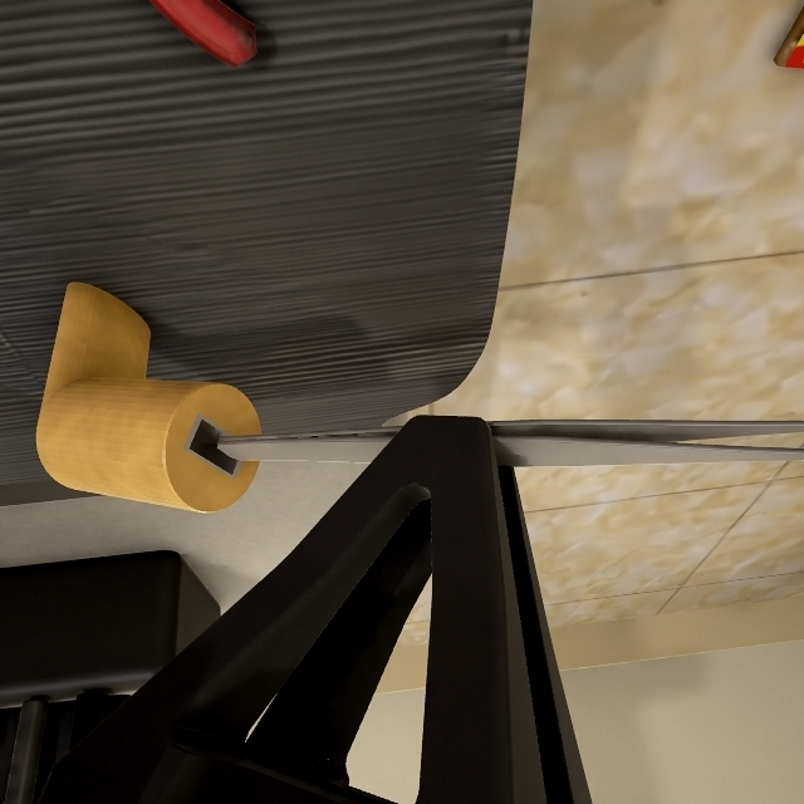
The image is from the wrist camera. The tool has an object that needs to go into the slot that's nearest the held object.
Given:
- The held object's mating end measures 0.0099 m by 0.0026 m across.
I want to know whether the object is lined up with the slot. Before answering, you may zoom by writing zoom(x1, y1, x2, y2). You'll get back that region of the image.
zoom(150, 300, 400, 550)
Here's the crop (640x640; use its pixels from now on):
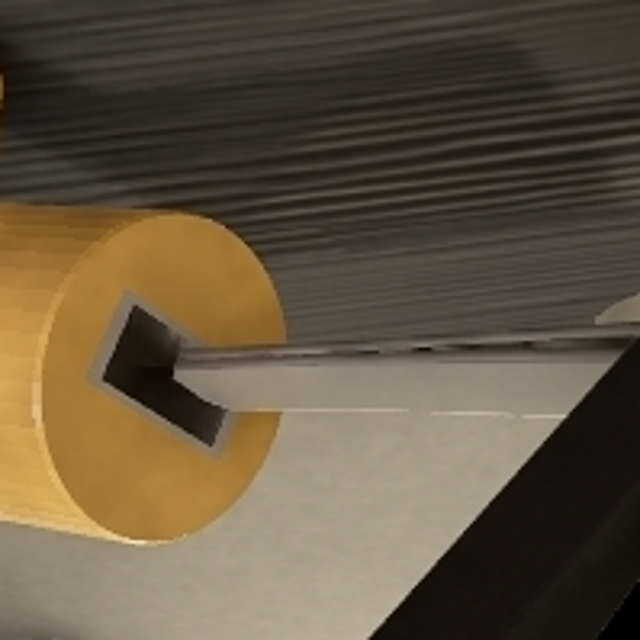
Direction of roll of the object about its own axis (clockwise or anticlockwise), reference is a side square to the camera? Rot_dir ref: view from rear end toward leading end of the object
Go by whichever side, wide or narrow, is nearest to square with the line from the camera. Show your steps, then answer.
Across its leading end, its midline runs from (189, 389) to (196, 369)
Square to the camera, that would run from (193, 391) to (193, 368)
So it's rolled about 27° clockwise
Answer: clockwise
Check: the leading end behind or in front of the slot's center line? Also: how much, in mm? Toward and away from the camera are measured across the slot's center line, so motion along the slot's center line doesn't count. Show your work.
Leading end at (193, 379), slot at (174, 377)
Gap along the axis ≈ 0.6 mm
Pushed straight in, it lands at (187, 379)
Its miss has a component of 13.8 px away from the viewer
Scale that way ≈ 8.74 px/mm
Offset = 13.8 / 8.74 = 1.6 mm
Answer: behind, 1.6 mm
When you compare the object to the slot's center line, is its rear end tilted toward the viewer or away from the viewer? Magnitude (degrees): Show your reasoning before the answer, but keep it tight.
If it were straight, the object would be seen about 45° from end-on
It's seen about 47° from end-on
Its rear end leans 47 - 45 = 2° away from the viewer, so its leading end points toward the viewer
Answer: away, 2°
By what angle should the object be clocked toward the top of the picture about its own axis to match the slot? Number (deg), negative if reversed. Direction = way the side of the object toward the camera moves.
-2
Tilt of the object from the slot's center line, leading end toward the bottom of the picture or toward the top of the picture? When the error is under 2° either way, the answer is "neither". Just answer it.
down
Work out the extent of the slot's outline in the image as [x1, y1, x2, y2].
[101, 303, 240, 447]
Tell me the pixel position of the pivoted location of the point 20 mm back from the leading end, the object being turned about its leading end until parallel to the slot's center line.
(374, 399)
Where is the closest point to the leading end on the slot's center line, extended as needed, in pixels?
(179, 378)
